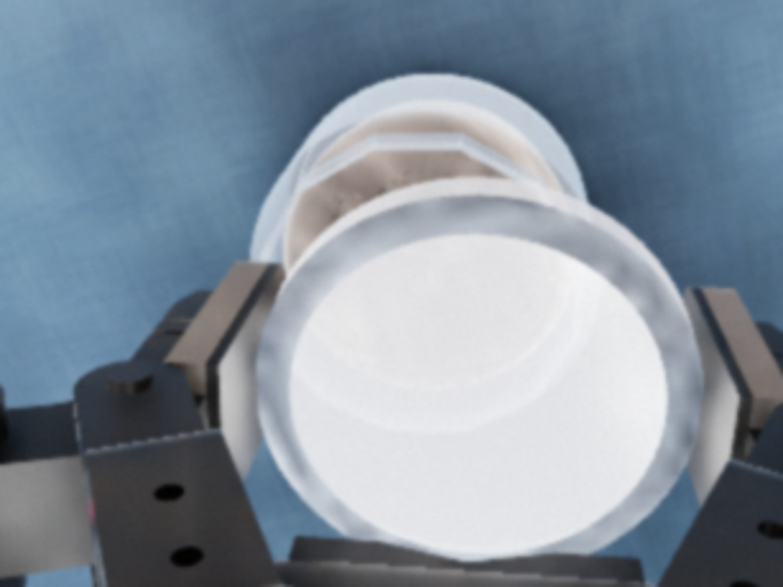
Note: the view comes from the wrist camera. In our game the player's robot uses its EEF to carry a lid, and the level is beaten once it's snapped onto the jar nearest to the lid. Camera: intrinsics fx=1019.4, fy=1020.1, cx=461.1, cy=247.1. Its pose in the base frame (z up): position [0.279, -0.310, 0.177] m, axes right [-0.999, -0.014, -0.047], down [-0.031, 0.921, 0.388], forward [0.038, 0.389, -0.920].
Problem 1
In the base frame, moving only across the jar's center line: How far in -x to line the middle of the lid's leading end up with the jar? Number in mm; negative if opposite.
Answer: -10.3
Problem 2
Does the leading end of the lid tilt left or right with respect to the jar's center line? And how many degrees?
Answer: 0.0 degrees
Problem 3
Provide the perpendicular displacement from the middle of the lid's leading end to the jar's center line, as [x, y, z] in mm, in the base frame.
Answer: [10.3, -0.2, 0.0]
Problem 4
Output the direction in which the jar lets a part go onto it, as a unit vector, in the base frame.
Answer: [0.00, 0.00, -1.00]
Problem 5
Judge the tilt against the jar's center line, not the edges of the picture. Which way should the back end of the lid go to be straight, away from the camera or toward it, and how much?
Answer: Toward the camera, 2.0 degrees.
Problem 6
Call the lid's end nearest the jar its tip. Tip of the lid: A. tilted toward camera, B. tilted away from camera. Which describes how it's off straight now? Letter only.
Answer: A
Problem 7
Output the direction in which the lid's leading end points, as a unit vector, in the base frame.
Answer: [0.00, -0.03, -1.00]
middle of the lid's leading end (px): (478, 378)
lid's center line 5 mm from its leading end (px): (477, 397)
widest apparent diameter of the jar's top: 331 px
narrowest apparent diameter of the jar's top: 293 px
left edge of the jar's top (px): (257, 274)
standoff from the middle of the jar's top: 26.4 mm
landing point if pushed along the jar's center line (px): (483, 298)
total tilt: 2.0 degrees
